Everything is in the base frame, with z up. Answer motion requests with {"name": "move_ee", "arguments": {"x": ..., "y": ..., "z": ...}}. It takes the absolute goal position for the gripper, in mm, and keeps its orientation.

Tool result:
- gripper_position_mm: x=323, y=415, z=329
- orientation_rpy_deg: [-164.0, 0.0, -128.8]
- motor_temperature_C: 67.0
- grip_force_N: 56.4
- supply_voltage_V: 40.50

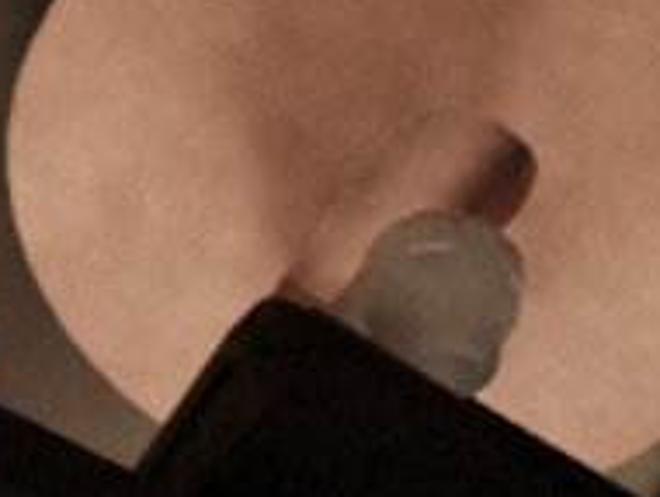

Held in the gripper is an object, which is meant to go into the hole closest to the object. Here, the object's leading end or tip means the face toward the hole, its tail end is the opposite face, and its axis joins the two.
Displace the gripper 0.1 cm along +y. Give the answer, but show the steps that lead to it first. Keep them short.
Now at x=323, y=415, z=329
Move by x=0, y=1, z=0
x: 323 + 0 = 323
y: 415 + 1 = 416
z: 329 + 0 = 329
=> {"name": "move_ee", "arguments": {"x": 323, "y": 416, "z": 329}}
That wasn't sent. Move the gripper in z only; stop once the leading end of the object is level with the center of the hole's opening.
{"name": "move_ee", "arguments": {"x": 323, "y": 415, "z": 310}}
